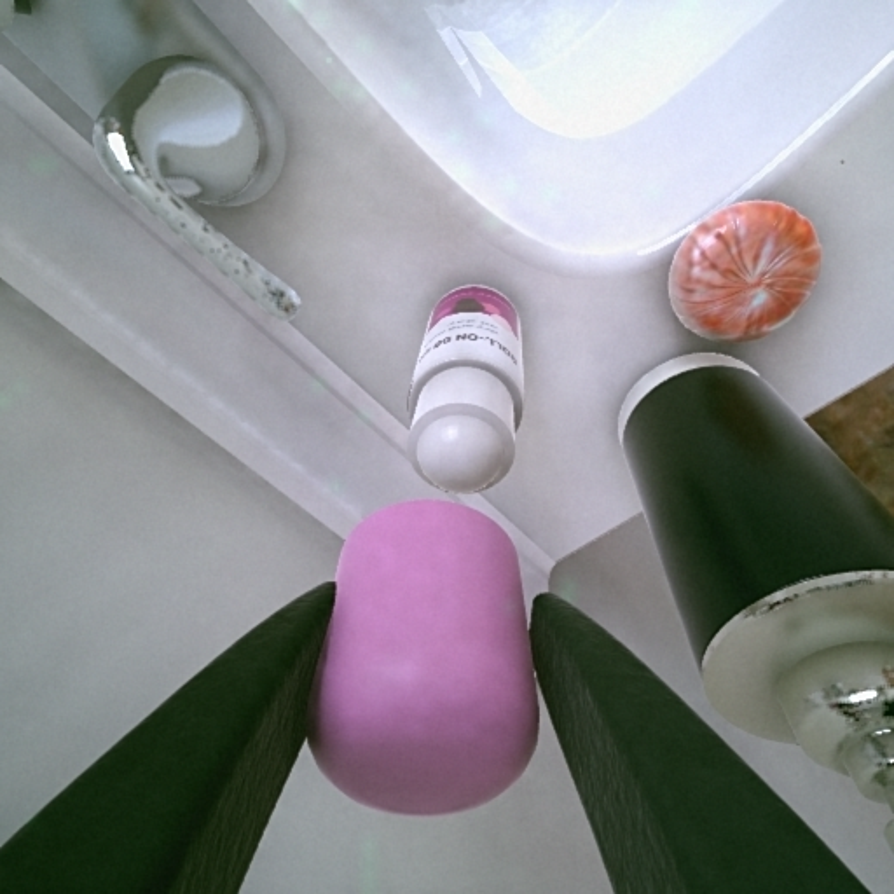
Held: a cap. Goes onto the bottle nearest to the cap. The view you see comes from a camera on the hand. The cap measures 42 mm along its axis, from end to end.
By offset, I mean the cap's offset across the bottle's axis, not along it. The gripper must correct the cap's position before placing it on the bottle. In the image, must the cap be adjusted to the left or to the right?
To the right
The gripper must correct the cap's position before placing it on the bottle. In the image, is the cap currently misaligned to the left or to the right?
To the left
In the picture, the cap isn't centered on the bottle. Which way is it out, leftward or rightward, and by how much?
Leftward, 3.7 mm
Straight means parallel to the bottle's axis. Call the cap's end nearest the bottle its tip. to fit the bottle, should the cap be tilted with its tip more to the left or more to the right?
right
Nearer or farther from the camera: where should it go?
farther
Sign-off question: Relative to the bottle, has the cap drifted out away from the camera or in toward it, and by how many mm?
In toward the camera, 1.1 mm
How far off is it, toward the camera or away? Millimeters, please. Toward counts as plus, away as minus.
+1.1 mm
